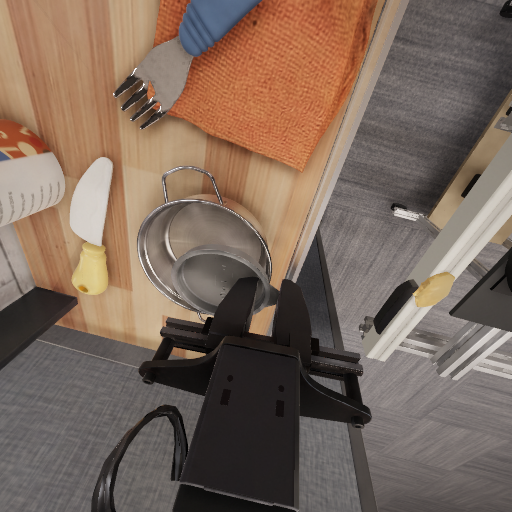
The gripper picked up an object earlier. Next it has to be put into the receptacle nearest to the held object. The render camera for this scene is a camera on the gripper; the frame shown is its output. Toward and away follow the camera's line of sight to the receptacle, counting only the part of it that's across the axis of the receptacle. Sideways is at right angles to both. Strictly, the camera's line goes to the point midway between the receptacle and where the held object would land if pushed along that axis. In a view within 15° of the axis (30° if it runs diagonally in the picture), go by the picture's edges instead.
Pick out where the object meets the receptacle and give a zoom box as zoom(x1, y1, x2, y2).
zoom(70, 120, 360, 410)
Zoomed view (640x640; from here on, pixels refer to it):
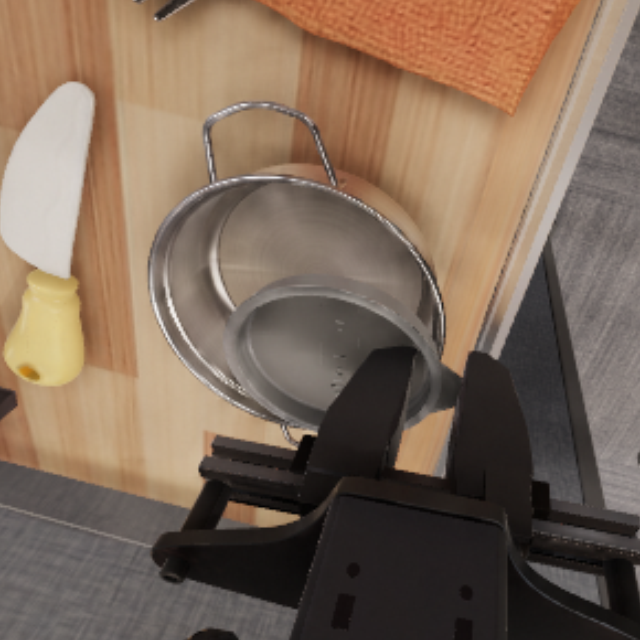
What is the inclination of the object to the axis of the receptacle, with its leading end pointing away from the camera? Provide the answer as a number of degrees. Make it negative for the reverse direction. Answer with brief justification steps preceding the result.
Leading end at (338, 352)
10 mm back along its center line: (329, 377)
If it were straight, that would be at (329, 373)
The difference has a component of 3.5 px away from the camera
At about 2.62 px/mm, that's 3.5 / 2.62 = 1.3 mm
Its tail end leans asin(1.3 / 10) = 7° that way, so its leading end points toward the camera
=> -7
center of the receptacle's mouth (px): (293, 321)
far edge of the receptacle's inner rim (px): (253, 412)
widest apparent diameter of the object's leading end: 204 px
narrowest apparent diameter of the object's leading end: 136 px
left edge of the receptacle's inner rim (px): (154, 256)
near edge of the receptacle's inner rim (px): (347, 200)
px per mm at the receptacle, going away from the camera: 2.4
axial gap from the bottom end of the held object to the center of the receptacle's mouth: 11.1 mm
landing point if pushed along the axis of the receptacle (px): (347, 331)
